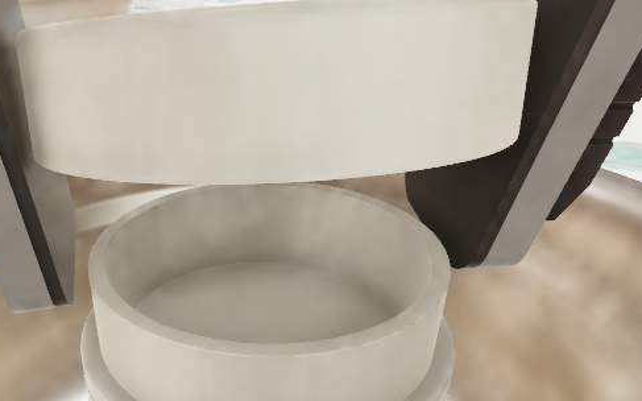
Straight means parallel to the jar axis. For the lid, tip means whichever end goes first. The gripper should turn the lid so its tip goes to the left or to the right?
So the tip goes to the left.
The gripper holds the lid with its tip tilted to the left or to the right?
The tip is tilted to the right.
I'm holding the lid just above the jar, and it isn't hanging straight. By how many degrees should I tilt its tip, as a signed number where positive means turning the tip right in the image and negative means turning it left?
-2°
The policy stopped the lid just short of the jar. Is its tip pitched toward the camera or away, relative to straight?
Its tip is pitched toward the camera.
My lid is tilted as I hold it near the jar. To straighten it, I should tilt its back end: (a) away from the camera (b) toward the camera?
b
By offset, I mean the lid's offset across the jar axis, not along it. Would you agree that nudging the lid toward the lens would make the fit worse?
No
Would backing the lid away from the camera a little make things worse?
Yes
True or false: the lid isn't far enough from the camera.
False
